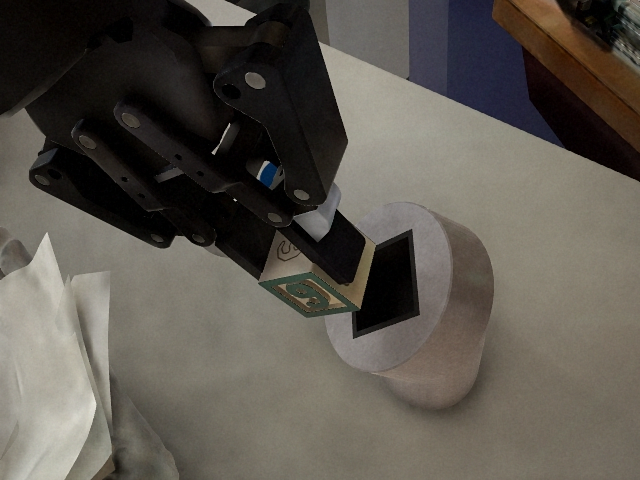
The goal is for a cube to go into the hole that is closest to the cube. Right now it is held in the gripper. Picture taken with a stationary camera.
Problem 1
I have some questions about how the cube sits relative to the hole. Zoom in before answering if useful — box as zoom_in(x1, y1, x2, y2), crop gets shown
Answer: zoom_in(250, 180, 460, 390)
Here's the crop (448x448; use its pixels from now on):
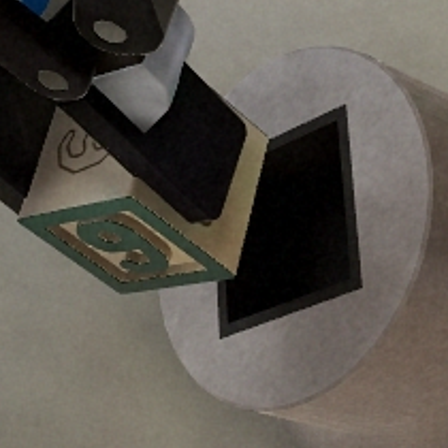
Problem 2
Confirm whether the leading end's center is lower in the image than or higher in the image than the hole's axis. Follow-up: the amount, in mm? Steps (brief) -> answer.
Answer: Leading end at (195, 217), hole at (281, 223)
Gap along the axis ≈ 21.8 mm
Pushed straight in, it lands at (273, 243)
Its miss has a component of 22.4 px toward the bottom of the picture
Scale that way ≈ 4.96 px/mm
Offset = 22.4 / 4.96 = 4.5 mm
Final answer: 4.5 mm lower
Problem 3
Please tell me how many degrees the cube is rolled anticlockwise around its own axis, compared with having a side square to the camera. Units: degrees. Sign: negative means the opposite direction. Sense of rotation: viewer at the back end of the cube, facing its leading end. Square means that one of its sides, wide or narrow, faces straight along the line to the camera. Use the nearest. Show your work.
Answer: Across its leading end, its midline runs from (177, 286) to (212, 151)
Square to the camera, that would run from (147, 279) to (243, 156)
So it's rolled about 34° anticlockwise
Final answer: +34
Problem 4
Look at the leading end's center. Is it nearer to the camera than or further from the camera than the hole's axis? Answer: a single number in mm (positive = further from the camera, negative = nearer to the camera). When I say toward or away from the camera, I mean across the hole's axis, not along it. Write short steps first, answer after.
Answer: Leading end at (195, 217), hole at (281, 223)
Gap along the axis ≈ 21.8 mm
Pushed straight in, it lands at (273, 243)
Its miss has a component of 1.0 px further from the camera
Scale that way ≈ 3.42 px/mm
Offset = 1.0 / 3.42 = 0.3 mm
Final answer: +0.3
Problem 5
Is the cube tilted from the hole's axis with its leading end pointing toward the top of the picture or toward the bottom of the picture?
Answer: down
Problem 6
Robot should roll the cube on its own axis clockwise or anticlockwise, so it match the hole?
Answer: anticlockwise
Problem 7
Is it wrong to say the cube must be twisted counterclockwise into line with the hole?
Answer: No
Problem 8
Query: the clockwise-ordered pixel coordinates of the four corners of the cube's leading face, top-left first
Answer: (157, 163), (271, 138), (237, 278), (120, 294)
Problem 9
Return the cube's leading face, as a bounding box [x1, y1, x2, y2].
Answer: [120, 138, 271, 294]
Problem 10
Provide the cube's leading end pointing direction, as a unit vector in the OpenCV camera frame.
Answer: [0.64, 0.52, 0.57]
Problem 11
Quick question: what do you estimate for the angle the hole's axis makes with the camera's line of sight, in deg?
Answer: 47
